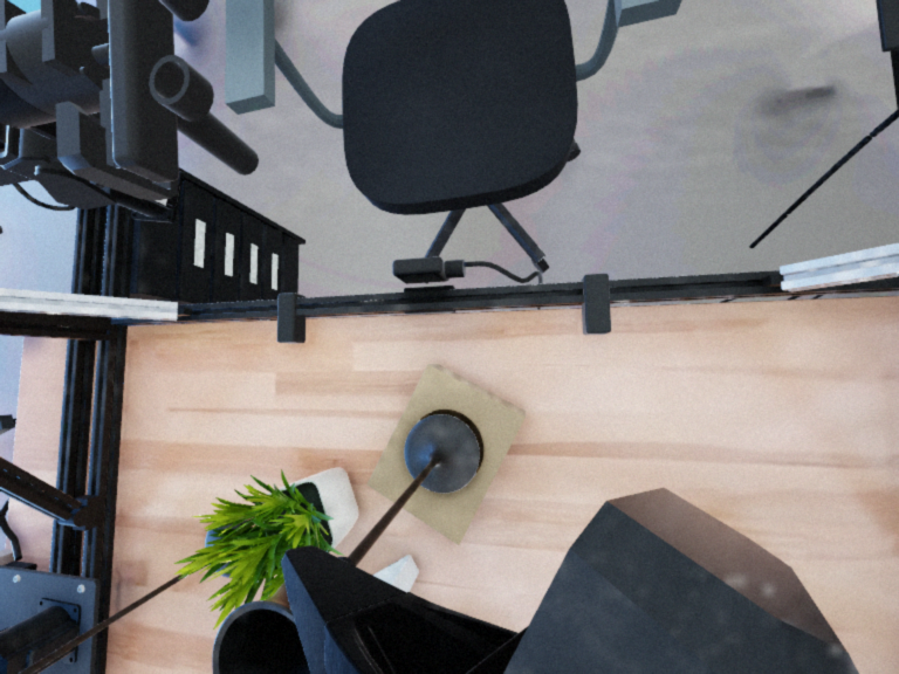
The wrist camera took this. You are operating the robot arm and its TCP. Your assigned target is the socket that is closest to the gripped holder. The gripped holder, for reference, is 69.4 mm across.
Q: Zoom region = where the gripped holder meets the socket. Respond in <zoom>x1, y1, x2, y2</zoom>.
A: <zoom>270, 360, 500, 590</zoom>
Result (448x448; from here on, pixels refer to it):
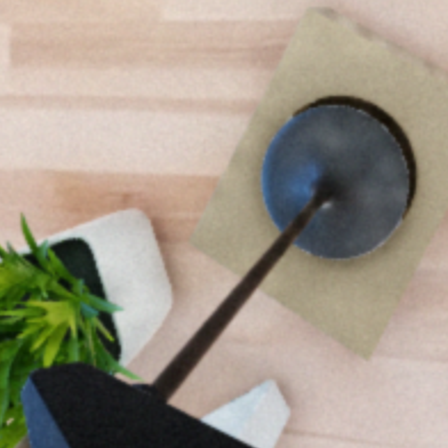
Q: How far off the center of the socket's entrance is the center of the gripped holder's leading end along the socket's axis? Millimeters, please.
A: Hard to tell at this size: roughly 0 to 18 mm. A closer look would help.
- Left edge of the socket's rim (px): [270, 168]
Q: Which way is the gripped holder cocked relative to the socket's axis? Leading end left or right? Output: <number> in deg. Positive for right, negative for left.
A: -1
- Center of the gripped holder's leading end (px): [334, 179]
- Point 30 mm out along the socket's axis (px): [326, 188]
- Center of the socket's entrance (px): [341, 171]
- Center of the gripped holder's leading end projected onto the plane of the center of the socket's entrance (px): [335, 179]
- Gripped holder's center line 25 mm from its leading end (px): [322, 194]
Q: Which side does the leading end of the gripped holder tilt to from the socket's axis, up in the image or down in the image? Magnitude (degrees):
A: 0 degrees
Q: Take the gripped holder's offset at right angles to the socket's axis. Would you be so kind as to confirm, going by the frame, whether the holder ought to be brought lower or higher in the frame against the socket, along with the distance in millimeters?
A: Higher, 3.7 mm
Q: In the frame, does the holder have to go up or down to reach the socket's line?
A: It has to go up in the frame.
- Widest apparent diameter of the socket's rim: 155 px
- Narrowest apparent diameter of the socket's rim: 144 px
